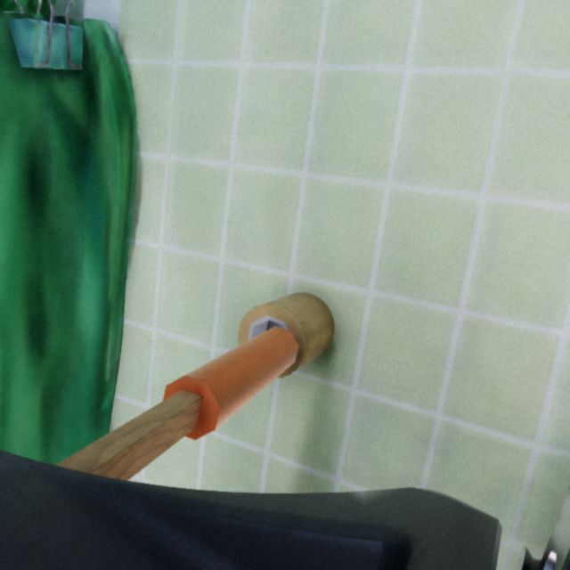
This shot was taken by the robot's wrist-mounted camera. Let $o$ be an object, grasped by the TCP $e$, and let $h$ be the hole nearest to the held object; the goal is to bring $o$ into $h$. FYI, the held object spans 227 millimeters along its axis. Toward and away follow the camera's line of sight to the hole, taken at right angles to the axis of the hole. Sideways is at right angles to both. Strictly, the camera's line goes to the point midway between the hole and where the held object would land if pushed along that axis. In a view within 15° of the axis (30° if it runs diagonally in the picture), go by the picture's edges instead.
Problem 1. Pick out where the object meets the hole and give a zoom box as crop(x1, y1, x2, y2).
crop(160, 280, 400, 520)
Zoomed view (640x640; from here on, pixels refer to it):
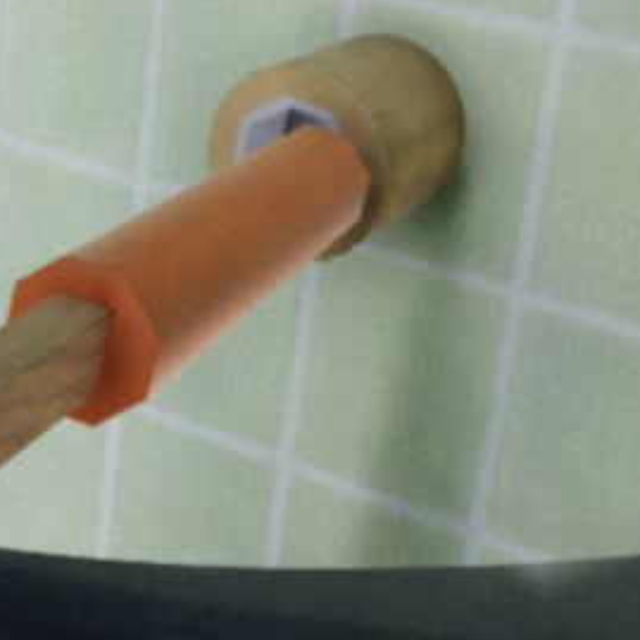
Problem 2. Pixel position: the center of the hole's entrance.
(293, 165)
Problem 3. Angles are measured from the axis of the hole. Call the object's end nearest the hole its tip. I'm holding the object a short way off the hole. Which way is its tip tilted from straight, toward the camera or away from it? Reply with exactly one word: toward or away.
away
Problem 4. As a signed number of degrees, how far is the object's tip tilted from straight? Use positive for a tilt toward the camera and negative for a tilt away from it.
-9°
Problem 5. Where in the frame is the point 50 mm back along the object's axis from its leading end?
(178, 273)
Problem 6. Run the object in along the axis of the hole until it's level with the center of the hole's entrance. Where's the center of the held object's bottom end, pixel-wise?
(342, 166)
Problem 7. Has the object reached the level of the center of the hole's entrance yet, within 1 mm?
no
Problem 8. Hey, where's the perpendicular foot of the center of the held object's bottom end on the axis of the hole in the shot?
(264, 179)
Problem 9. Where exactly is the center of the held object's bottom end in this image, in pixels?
(315, 181)
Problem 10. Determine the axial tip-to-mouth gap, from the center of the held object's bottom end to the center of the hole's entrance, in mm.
9.4 mm
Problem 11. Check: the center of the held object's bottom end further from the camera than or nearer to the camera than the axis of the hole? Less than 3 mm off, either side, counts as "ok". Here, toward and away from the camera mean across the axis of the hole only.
nearer
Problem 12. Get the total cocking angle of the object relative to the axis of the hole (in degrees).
9 deg
